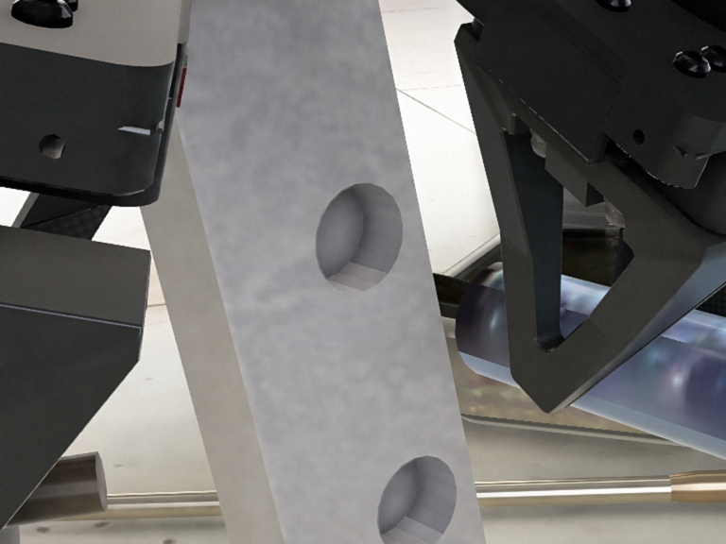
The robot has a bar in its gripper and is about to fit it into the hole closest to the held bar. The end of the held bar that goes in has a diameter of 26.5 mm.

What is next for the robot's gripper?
Move the bar 9.0 mm up in the image and 7.1 mm closer to the camera. Then push it straight in.
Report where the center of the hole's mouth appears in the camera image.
(360, 238)
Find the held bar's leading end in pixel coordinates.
(499, 318)
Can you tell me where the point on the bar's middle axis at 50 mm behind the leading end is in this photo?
(666, 369)
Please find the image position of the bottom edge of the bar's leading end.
(482, 375)
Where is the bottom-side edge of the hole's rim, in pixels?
(344, 292)
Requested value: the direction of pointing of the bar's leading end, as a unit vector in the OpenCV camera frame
[-0.62, -0.18, 0.77]
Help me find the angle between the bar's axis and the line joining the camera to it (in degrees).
45°
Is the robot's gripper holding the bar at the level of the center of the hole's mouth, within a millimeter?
No
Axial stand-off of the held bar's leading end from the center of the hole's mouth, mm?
46.8 mm
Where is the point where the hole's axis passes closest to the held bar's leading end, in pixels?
(489, 274)
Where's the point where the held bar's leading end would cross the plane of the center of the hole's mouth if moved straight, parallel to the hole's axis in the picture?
(370, 279)
